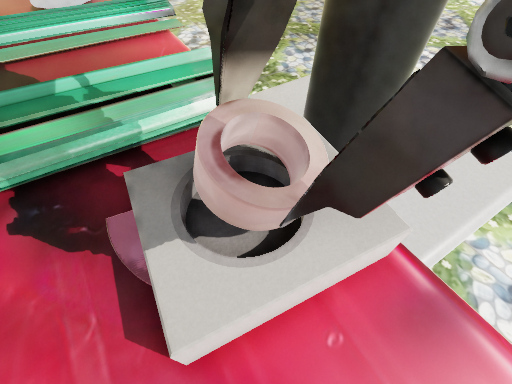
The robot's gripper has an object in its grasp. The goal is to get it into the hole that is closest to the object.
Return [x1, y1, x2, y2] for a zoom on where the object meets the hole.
[120, 30, 390, 300]
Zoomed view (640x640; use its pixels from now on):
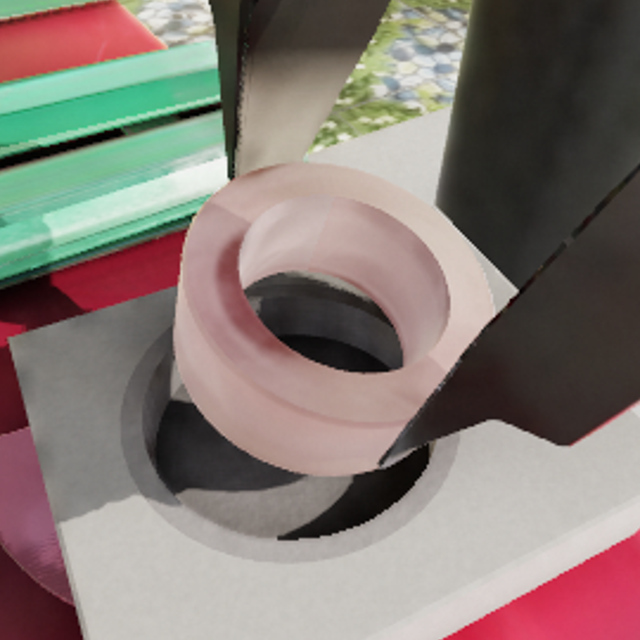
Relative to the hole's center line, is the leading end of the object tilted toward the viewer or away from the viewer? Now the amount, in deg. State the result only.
away, 8.4°
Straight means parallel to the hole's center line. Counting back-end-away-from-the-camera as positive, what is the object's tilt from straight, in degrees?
-8.4 degrees
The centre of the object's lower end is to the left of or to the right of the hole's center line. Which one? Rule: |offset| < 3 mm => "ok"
right
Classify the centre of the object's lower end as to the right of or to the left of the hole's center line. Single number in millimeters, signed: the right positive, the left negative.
3.7
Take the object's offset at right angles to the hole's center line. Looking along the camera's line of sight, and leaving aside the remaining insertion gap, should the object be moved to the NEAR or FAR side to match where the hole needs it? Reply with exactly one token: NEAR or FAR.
NEAR
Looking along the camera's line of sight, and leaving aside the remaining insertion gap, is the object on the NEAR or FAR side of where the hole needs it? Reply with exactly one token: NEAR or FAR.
FAR
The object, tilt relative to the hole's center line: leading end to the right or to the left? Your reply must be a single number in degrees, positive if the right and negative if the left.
-14.1
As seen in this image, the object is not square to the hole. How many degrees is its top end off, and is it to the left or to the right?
14.1 degrees, to the right
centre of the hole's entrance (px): (292, 400)
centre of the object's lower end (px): (315, 345)
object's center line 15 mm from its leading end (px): (345, 285)
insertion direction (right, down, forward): [-0.02, 0.61, 0.79]
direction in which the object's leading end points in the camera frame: [-0.26, 0.48, 0.84]
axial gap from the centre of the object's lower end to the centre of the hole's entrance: 6.8 mm
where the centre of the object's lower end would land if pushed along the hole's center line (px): (315, 373)
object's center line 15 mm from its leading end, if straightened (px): (317, 270)
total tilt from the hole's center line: 16.3°
